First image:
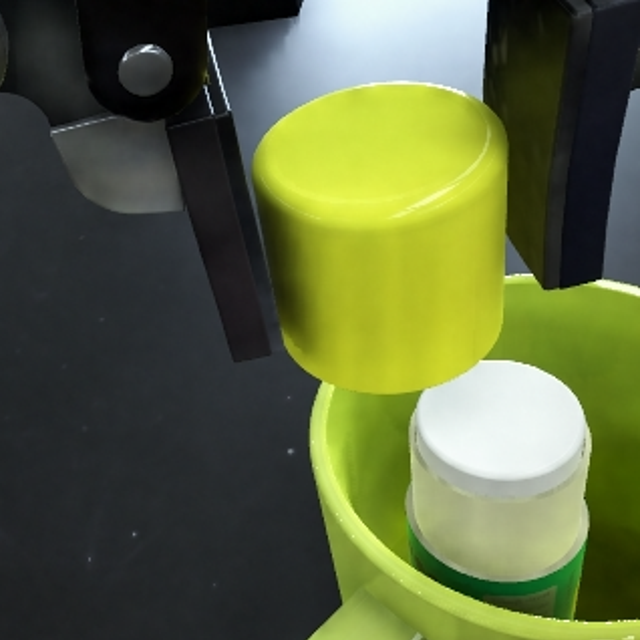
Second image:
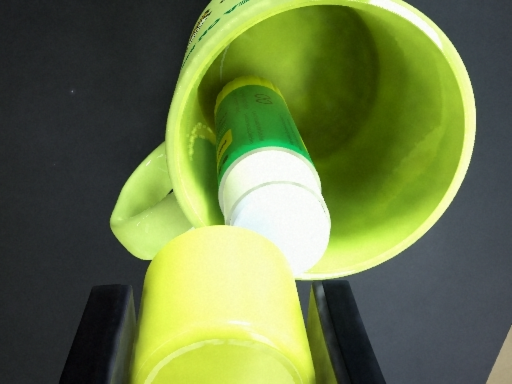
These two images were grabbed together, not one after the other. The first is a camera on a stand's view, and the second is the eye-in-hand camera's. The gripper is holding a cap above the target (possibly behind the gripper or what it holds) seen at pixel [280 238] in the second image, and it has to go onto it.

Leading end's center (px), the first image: (386, 314)
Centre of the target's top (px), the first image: (497, 413)
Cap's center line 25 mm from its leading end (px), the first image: (375, 171)
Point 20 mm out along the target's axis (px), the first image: (500, 322)
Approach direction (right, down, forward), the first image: [0.26, 0.72, 0.64]
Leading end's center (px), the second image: (219, 290)
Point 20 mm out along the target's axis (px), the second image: (291, 285)
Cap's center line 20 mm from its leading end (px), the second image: (221, 359)
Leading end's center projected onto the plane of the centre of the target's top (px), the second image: (218, 232)
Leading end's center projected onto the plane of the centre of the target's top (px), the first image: (395, 422)
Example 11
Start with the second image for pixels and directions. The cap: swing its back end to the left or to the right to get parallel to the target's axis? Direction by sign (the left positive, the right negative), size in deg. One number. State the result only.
0
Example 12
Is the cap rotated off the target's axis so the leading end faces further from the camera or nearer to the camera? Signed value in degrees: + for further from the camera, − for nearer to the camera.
-1
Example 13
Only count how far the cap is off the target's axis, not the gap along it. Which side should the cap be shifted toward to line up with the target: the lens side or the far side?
the far side
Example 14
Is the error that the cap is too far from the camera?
No
